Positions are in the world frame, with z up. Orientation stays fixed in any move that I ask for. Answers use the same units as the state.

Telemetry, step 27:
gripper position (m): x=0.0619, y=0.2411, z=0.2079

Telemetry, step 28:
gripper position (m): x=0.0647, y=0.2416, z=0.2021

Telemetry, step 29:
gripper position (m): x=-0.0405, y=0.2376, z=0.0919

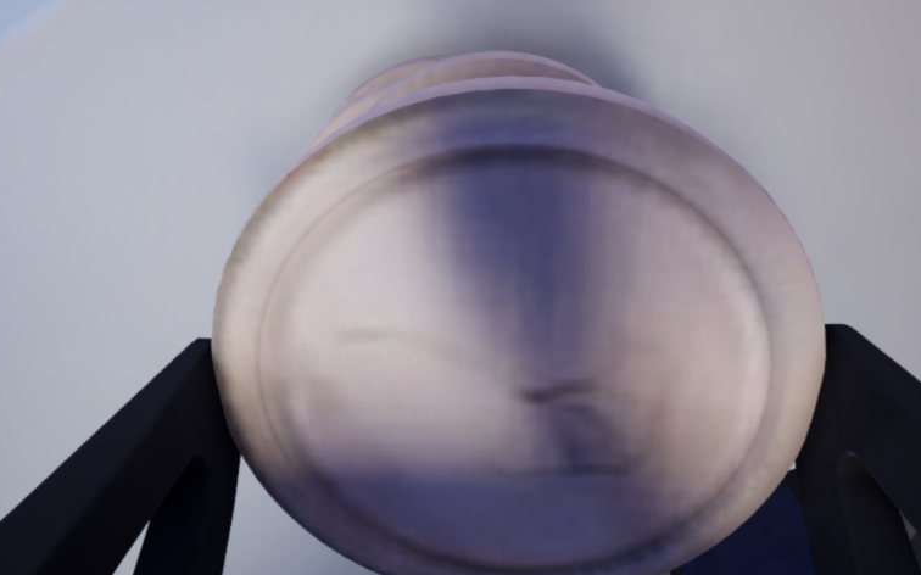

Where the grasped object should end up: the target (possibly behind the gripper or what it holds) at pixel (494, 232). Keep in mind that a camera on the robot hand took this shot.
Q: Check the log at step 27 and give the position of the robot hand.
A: x=0.0619, y=0.2411, z=0.2079
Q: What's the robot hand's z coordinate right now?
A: 0.0919 m
